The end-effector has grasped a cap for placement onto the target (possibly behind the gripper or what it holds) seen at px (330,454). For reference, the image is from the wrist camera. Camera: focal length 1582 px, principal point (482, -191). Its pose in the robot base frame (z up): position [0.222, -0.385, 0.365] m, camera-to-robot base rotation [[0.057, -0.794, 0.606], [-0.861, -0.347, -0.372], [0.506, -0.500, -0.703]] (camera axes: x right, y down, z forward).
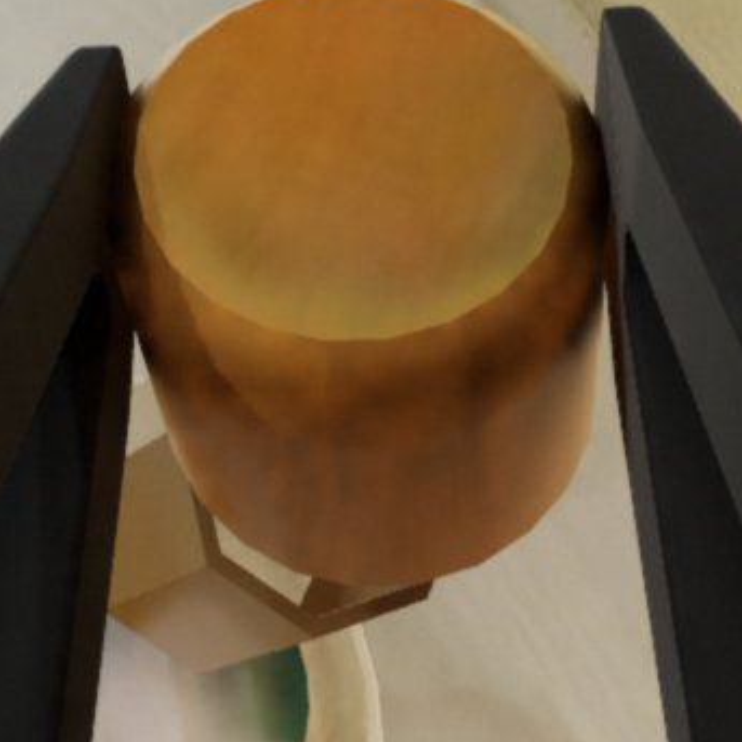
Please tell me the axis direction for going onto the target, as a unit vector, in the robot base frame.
[0.00, 0.00, -1.00]
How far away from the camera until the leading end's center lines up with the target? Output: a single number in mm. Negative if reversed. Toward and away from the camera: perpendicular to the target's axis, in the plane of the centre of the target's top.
3.5
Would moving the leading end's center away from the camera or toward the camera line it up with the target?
away
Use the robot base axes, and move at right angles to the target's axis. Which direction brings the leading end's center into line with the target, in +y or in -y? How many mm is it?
-y, 5.4 mm
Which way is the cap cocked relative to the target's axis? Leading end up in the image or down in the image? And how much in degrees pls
down, 25.2°
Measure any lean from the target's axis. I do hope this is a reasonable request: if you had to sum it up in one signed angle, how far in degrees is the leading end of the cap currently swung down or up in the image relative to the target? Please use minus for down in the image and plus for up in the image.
-25.2°
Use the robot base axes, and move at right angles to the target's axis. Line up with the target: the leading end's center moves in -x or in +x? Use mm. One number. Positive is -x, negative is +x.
1.7
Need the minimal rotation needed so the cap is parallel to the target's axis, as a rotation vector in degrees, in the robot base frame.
[29, -11, 0]
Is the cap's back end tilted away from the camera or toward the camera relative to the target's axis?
toward
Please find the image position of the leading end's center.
(381, 364)
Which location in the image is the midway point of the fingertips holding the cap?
(363, 91)
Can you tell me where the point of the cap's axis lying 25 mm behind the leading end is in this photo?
(378, 174)
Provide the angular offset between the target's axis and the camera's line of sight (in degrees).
28.2°
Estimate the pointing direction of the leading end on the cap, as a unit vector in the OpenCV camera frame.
[-0.04, 0.75, 0.67]
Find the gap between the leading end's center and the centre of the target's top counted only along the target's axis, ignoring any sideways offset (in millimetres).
19.6 mm
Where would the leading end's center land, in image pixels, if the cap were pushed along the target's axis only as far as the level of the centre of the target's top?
(276, 422)
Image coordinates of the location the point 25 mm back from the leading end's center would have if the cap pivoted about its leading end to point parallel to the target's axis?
(554, 269)
